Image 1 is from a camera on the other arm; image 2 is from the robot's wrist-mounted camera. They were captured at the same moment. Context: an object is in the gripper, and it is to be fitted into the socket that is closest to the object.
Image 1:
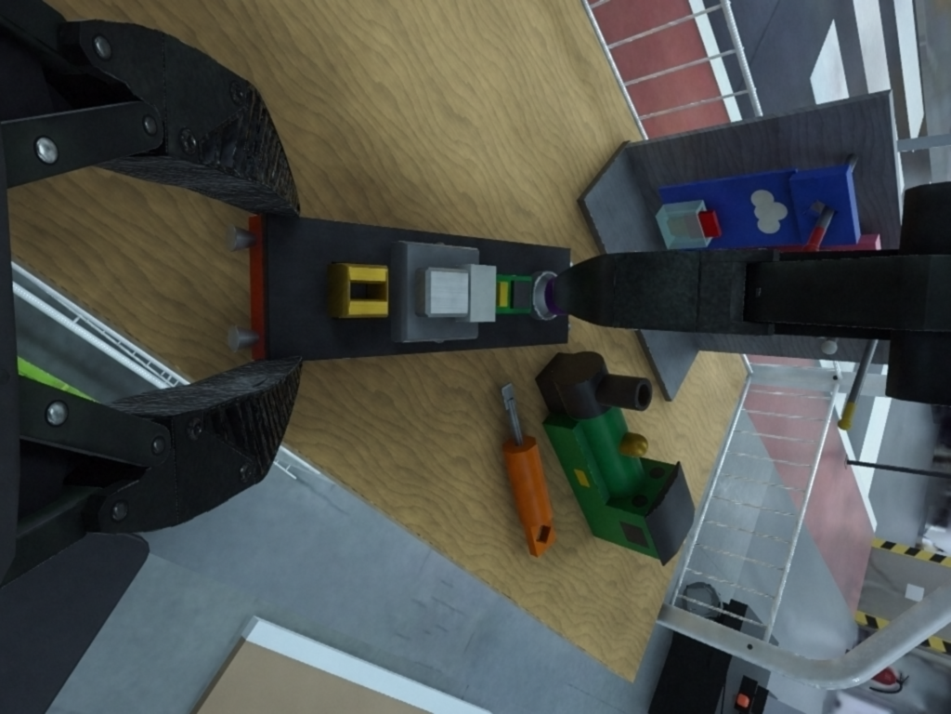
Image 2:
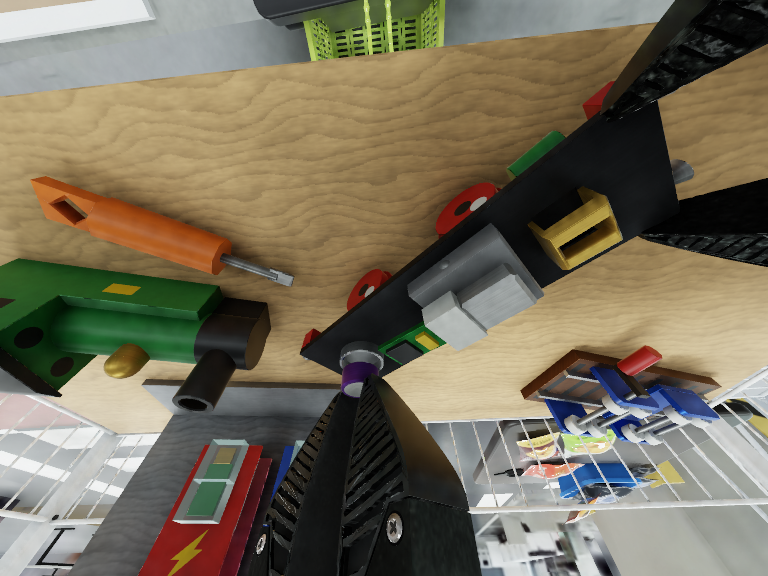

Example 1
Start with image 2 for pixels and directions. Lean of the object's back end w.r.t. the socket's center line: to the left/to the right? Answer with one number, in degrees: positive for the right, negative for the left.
1.6
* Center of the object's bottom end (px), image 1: (555, 295)
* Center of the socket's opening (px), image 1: (548, 295)
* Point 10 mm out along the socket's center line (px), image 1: (565, 295)
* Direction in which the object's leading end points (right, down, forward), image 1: [-0.70, -0.04, 0.71]
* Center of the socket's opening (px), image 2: (361, 363)
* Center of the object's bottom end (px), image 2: (360, 370)
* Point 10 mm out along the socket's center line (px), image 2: (360, 381)
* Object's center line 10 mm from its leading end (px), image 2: (359, 390)
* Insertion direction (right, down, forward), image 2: [-0.01, -0.62, 0.78]
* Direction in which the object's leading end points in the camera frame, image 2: [-0.03, -0.65, 0.76]
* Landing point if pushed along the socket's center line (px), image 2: (361, 364)
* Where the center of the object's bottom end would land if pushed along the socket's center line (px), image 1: (549, 295)
